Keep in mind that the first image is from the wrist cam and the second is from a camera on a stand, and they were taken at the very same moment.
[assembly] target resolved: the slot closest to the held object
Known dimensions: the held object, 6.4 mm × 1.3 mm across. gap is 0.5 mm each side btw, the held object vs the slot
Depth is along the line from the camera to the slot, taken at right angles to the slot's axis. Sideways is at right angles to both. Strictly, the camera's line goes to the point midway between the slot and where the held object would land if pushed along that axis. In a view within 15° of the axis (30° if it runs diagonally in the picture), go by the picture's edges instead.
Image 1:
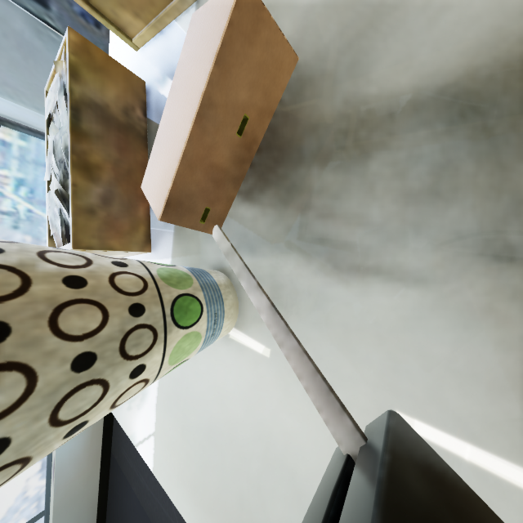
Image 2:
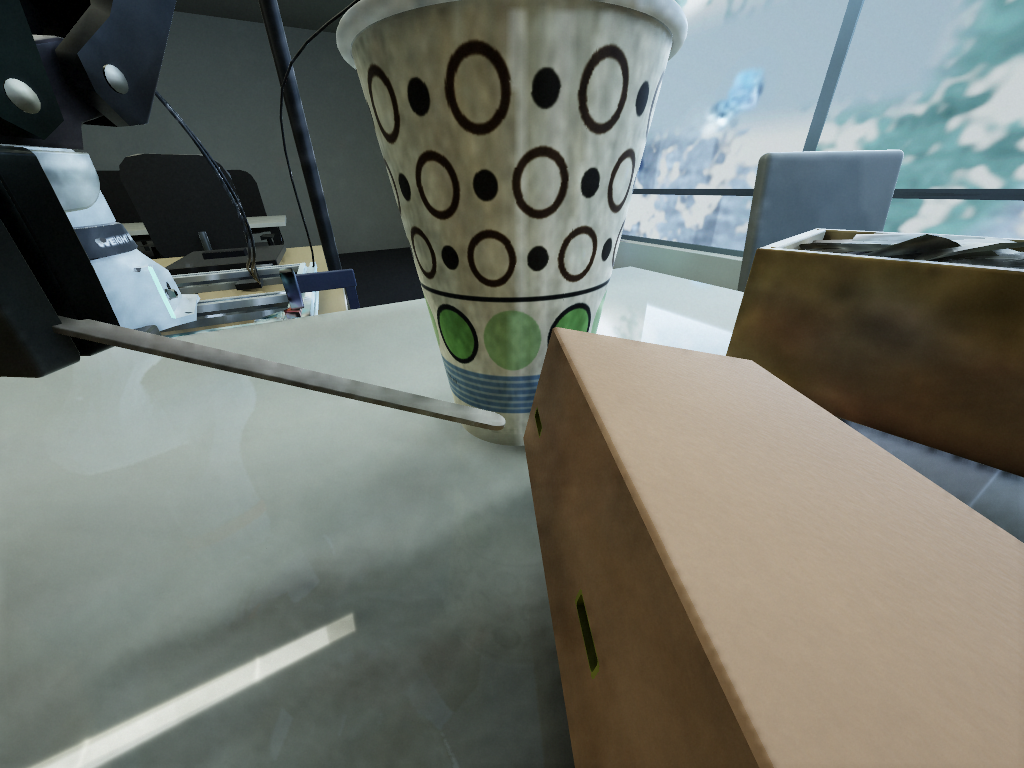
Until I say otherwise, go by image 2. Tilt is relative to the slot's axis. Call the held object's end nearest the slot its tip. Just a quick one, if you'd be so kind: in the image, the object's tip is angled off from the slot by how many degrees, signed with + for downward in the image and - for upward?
+6°
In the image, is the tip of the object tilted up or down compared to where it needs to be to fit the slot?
down
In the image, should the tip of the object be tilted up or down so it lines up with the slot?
up
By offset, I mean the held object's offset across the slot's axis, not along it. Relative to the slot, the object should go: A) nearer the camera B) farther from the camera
A
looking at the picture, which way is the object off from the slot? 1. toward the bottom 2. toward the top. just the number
1
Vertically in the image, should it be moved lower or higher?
Higher
